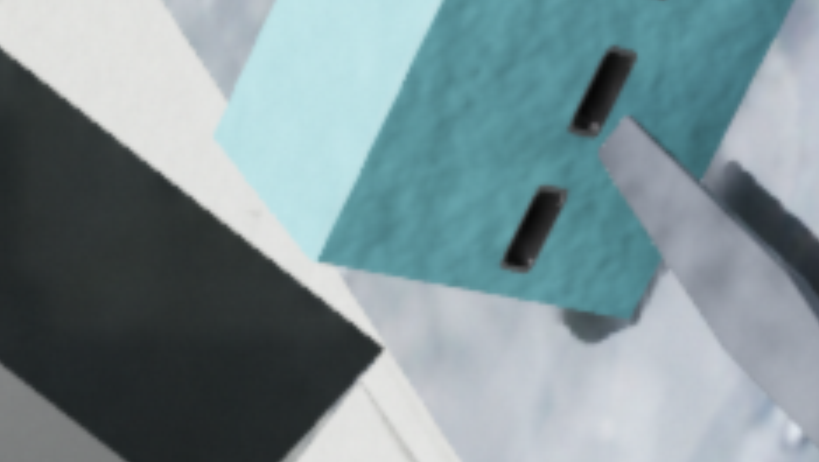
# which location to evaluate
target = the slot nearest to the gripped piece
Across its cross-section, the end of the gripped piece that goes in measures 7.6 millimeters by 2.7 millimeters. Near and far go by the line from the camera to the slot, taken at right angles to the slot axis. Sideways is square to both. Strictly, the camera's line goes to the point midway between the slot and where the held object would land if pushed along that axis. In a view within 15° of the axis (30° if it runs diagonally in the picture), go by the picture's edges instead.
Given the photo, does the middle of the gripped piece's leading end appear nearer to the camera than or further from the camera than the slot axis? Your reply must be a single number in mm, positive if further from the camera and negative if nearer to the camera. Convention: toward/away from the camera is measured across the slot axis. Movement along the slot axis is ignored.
2.1
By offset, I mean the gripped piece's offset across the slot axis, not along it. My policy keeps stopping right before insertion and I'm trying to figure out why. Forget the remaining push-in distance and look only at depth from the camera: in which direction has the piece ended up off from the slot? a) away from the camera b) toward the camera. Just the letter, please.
a
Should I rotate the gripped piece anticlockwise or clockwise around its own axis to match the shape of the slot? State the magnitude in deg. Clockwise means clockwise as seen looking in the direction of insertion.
anticlockwise, 13°
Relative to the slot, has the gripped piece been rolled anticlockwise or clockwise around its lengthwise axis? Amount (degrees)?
clockwise, 13°
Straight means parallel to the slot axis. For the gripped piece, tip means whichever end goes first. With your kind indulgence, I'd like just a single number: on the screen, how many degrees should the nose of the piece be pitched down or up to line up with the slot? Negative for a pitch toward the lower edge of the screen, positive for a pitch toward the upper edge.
-4°
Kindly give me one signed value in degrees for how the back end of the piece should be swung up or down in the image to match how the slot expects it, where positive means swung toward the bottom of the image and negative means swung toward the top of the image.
-4°
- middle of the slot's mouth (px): (602, 92)
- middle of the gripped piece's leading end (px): (613, 134)
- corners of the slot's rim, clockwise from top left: (607, 51), (635, 58), (597, 133), (570, 126)
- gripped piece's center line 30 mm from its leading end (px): (765, 315)
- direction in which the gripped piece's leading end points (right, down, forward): [-0.48, -0.51, 0.71]
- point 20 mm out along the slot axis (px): (709, 196)
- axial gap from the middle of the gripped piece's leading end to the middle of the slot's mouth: 2.9 mm
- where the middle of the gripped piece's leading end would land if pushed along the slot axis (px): (598, 120)
